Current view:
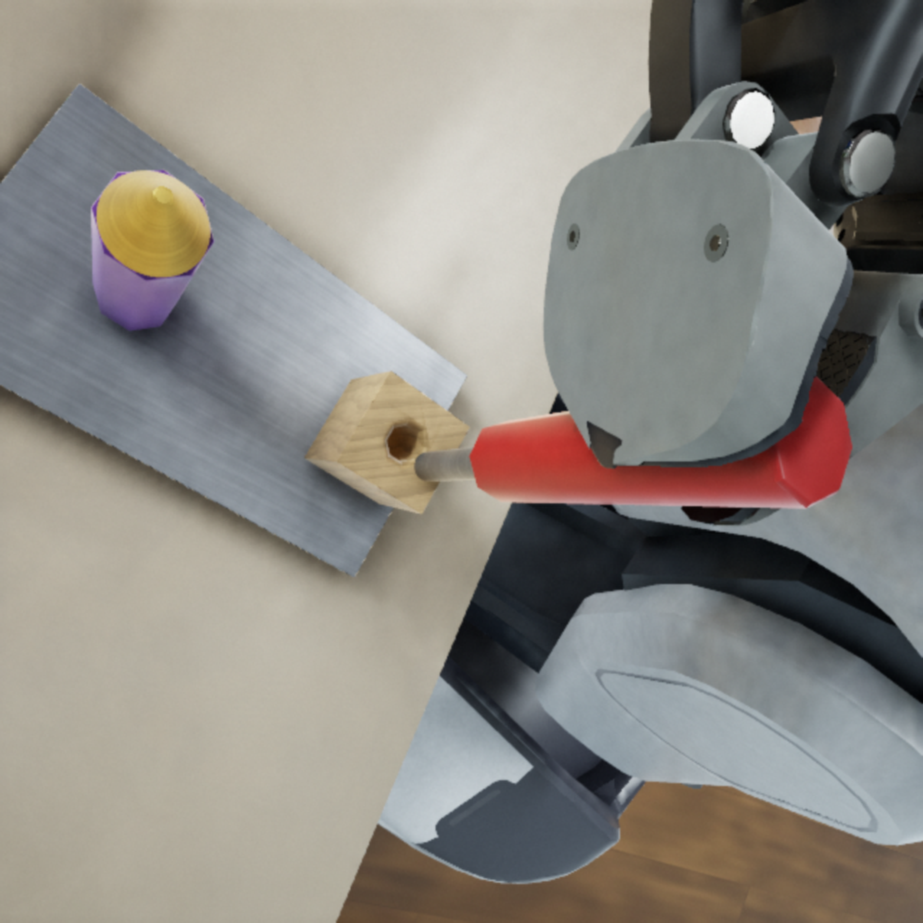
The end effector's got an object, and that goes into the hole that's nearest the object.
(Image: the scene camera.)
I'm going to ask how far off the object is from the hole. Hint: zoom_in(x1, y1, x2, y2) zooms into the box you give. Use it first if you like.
zoom_in(330, 390, 490, 550)
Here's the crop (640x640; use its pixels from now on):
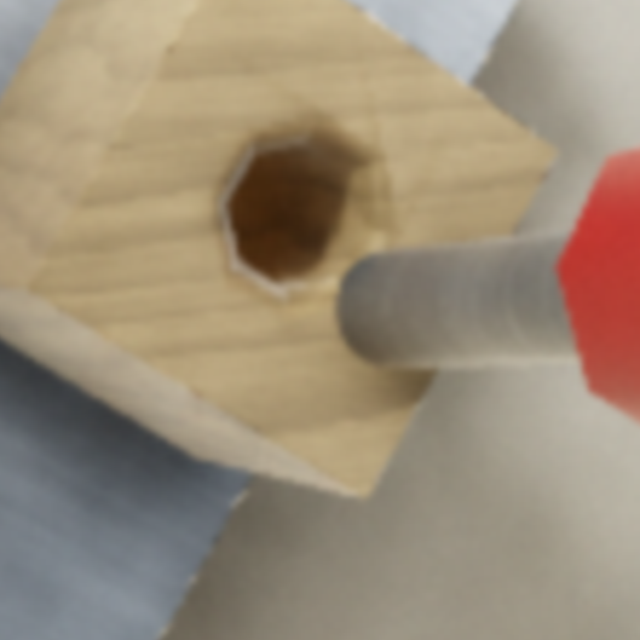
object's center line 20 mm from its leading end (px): (521, 299)
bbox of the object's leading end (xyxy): [331, 251, 436, 368]
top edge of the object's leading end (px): (386, 251)
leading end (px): (384, 309)

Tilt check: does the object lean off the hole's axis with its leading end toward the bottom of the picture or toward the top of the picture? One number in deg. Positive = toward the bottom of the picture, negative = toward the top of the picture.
+4
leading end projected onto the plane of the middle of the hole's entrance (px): (381, 309)

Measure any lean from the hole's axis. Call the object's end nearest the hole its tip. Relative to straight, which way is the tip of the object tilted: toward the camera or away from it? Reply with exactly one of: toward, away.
toward

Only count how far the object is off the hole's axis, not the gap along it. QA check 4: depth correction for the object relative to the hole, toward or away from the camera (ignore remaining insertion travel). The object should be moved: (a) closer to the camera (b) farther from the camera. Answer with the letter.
a

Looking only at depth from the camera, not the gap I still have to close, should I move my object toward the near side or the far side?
Toward the near side.
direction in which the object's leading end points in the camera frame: [-0.50, 0.04, 0.87]
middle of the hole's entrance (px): (306, 216)
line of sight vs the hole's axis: 23 deg
